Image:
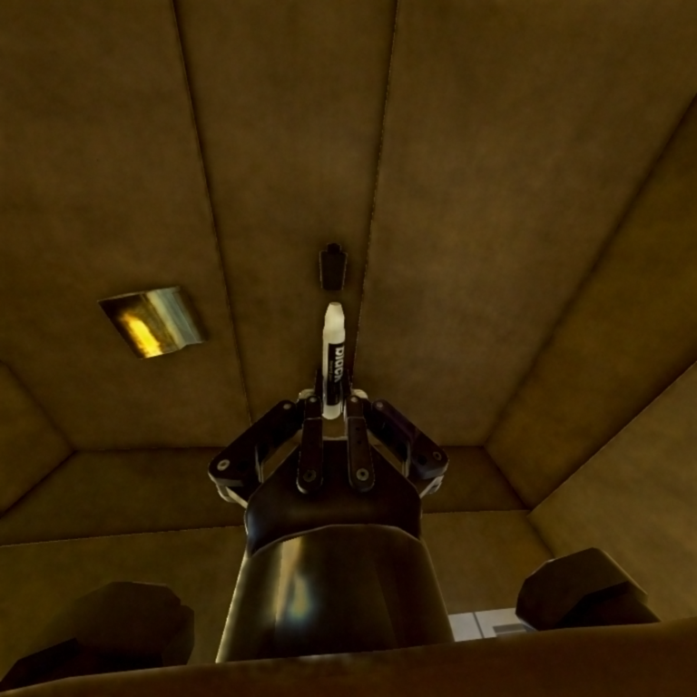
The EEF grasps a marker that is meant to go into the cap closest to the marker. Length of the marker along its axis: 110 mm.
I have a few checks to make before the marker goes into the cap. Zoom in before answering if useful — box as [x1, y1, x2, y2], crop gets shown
[280, 260, 380, 360]
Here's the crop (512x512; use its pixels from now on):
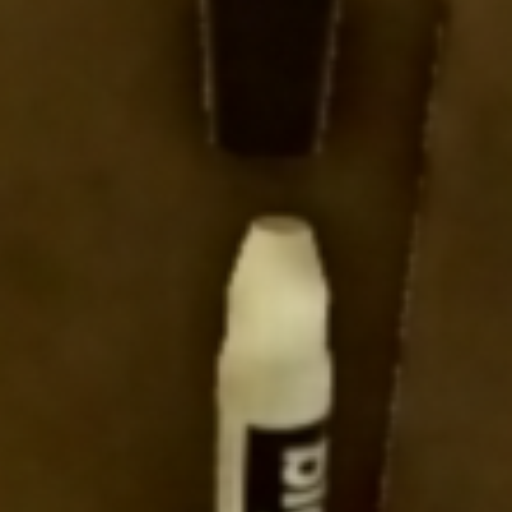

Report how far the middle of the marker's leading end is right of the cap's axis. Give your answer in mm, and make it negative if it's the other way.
2.7

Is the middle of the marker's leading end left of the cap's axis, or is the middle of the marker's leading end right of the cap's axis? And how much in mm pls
right, 2.7 mm

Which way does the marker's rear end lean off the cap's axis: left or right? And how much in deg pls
0°

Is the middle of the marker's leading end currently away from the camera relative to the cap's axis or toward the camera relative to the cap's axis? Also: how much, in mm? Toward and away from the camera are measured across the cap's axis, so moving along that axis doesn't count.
Can't tell exactly from this view: probably between 3.0 mm toward and 9.0 mm away. A closer look or another angle would help.
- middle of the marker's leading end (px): (280, 225)
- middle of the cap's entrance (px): (265, 143)
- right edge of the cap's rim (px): (318, 147)
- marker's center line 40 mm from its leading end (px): (270, 465)
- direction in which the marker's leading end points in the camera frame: [0.07, -0.87, -0.48]

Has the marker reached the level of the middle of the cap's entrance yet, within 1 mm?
no
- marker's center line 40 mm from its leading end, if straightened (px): (269, 466)
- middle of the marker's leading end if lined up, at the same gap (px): (262, 224)
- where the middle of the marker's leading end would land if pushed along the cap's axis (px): (284, 144)
